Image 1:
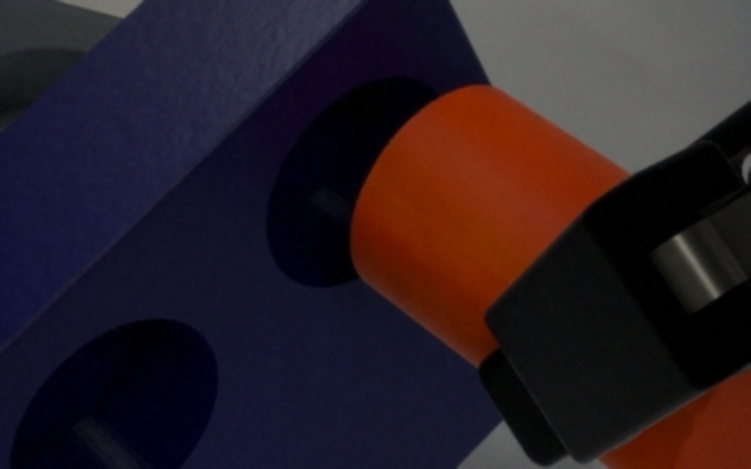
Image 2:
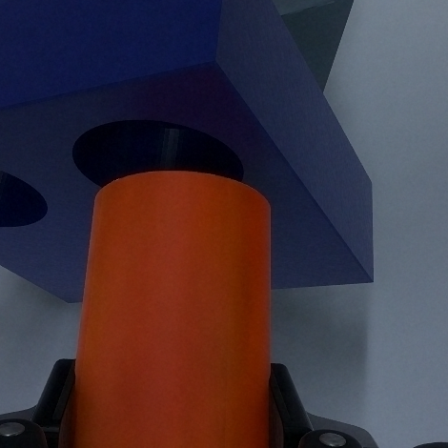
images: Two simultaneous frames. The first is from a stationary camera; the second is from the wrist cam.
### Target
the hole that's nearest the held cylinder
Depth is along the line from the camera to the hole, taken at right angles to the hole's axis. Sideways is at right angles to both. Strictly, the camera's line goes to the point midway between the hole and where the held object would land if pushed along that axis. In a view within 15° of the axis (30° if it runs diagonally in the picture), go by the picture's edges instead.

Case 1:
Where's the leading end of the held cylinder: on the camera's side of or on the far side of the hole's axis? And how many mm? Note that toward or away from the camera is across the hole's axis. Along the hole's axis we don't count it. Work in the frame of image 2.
camera's side, 3.1 mm

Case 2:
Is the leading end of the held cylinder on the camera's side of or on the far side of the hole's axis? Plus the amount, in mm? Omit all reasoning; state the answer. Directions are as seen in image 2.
camera's side, 3.1 mm

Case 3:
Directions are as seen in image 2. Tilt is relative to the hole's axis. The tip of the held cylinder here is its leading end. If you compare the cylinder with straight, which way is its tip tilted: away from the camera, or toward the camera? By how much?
Toward the camera, 3 degrees

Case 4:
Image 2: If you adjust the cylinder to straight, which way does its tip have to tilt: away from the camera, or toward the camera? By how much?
Away from the camera, 3 degrees
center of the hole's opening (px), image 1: (362, 184)
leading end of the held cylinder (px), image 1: (436, 188)
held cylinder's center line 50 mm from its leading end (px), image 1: (628, 324)
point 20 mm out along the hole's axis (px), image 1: (428, 233)
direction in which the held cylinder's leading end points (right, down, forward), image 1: [-0.67, -0.50, 0.55]
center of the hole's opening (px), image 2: (158, 166)
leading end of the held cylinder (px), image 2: (183, 207)
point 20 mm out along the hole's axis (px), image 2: (148, 234)
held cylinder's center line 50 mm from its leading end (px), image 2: (171, 409)
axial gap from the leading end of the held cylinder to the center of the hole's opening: 12.7 mm
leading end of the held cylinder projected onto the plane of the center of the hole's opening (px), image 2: (188, 165)
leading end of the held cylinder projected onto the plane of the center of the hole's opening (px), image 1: (395, 159)

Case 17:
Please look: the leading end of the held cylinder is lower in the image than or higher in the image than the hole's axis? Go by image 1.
higher

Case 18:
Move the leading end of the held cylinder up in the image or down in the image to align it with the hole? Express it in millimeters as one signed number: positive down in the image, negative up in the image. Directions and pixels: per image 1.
7.8
